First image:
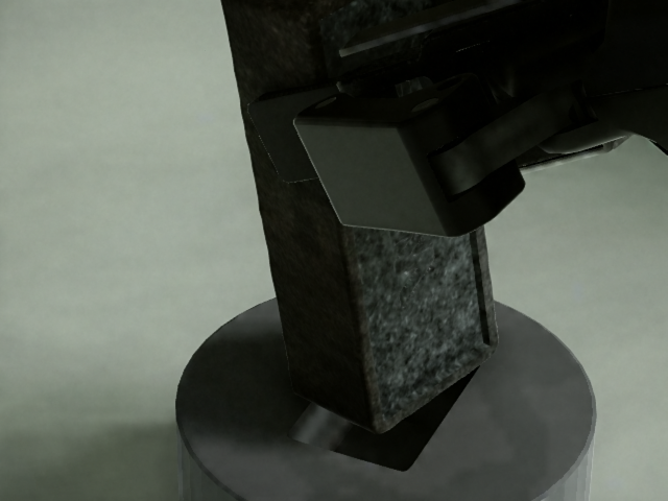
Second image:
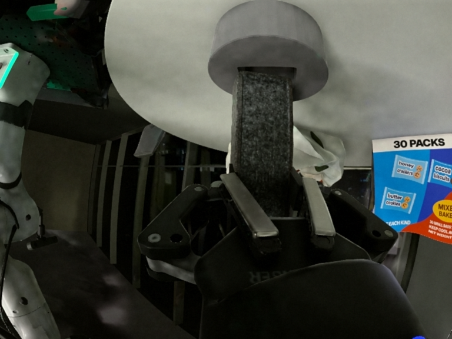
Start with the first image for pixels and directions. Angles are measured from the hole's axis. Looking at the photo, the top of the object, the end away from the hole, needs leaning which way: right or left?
right
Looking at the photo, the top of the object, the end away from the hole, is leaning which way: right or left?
left
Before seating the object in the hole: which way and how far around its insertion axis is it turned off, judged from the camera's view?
clockwise 21°
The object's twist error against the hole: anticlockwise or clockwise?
The twist error is clockwise.
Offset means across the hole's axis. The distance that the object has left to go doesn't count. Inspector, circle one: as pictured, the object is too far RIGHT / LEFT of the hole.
Right
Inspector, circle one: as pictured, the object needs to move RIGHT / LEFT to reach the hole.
Left
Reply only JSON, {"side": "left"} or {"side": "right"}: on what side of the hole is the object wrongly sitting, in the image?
{"side": "right"}
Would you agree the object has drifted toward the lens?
No
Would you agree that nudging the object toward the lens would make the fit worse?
No
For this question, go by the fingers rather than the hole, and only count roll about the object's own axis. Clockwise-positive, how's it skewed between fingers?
+6°
